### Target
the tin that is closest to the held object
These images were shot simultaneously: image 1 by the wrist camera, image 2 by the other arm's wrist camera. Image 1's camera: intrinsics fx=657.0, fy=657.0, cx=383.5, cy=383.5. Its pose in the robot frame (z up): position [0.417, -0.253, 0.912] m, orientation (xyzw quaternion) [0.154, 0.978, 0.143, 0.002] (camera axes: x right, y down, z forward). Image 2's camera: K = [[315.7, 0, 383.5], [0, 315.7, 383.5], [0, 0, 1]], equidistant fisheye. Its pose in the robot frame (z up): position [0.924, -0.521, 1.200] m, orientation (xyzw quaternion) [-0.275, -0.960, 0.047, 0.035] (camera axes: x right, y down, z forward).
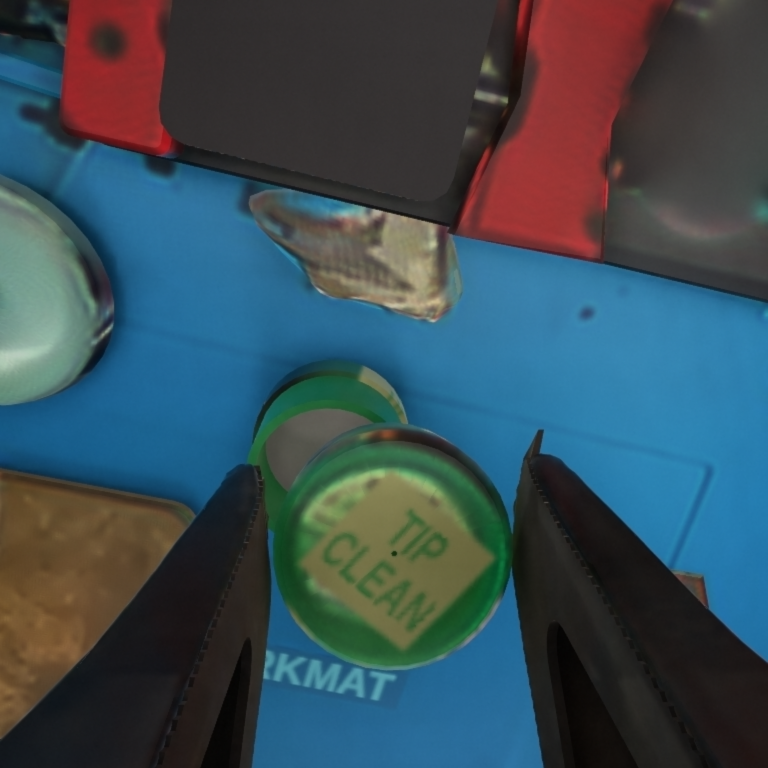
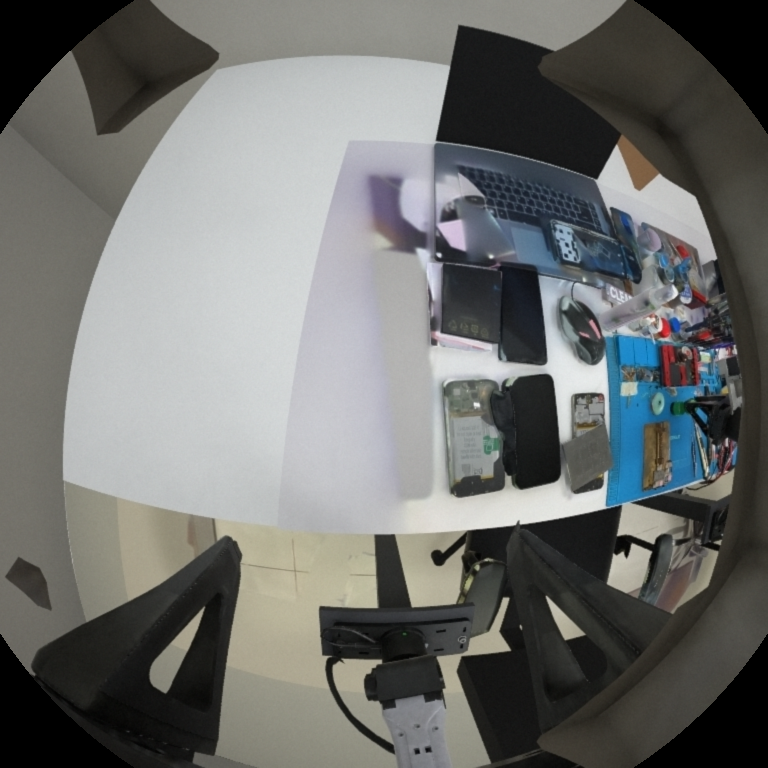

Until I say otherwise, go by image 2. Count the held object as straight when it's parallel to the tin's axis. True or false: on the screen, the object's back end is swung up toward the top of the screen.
True
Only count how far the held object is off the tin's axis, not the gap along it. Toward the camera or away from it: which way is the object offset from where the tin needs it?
Away
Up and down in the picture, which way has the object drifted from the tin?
Down
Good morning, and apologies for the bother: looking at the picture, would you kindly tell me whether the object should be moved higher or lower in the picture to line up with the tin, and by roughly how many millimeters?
Higher, by 0.6 mm
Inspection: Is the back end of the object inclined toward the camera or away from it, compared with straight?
The back end is inclined 5° toward the camera.
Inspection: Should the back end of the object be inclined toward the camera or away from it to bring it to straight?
The back end should be inclined 5° away from the camera.
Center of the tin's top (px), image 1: [328, 478]
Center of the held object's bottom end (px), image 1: [388, 524]
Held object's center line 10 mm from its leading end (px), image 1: [391, 540]
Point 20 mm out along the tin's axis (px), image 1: [322, 543]
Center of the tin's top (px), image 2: [682, 408]
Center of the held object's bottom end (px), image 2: [688, 407]
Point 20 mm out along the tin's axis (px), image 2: [689, 407]
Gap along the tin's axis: 9.6 mm
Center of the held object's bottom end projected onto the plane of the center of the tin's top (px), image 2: [684, 408]
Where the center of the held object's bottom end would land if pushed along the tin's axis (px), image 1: [385, 495]
